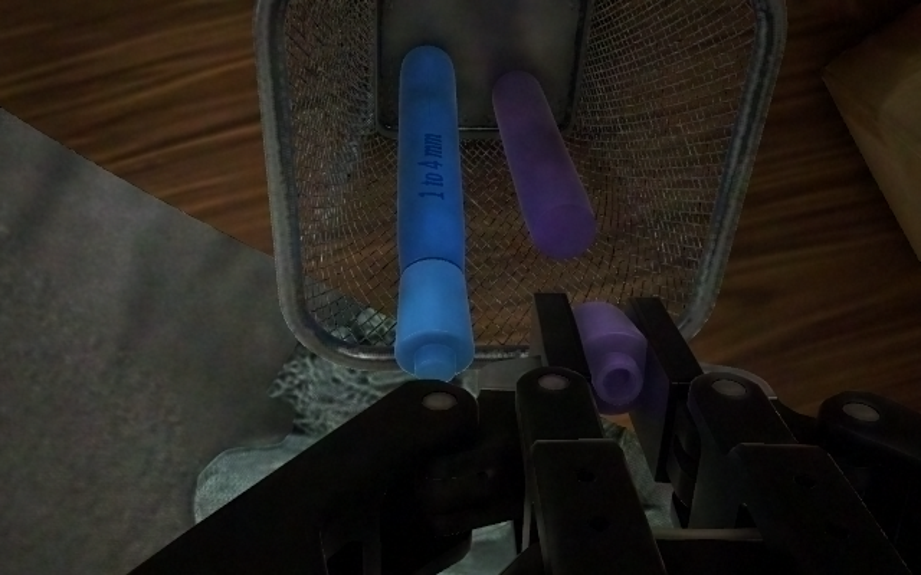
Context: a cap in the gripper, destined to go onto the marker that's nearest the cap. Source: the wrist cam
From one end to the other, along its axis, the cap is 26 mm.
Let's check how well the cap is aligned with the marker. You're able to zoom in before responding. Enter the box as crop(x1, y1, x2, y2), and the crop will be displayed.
crop(370, 210, 720, 560)
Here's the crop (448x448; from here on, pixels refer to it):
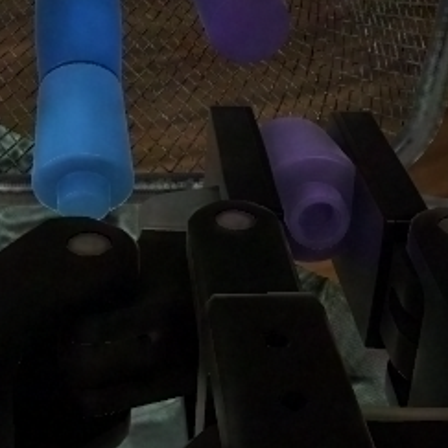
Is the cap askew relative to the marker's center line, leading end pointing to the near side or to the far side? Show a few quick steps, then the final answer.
Leading end at [287, 159]
20 mm back along its center line: [309, 206]
If it were straight, that would be at [311, 239]
The difference has a component of 28.2 px to the near side
At about 4.84 px/mm, that's 28.2 / 4.84 = 5.8 mm
Its back end leans asin(5.8 / 20) = 17° that way, so its leading end points to the far side
=> far side
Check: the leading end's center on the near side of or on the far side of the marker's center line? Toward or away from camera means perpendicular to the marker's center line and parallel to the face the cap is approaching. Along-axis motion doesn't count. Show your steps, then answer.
Leading end at [287, 159], marker at [249, 28]
Gap along the axis ≈ 28.5 mm
Pushed straight on, it lands at [258, 68]
Its miss has a component of 40.2 px to the far side
Scale that way ≈ 4.39 px/mm
Offset = 40.2 / 4.39 = 9.2 mm
=> far side
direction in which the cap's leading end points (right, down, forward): [-0.01, -0.30, 0.95]
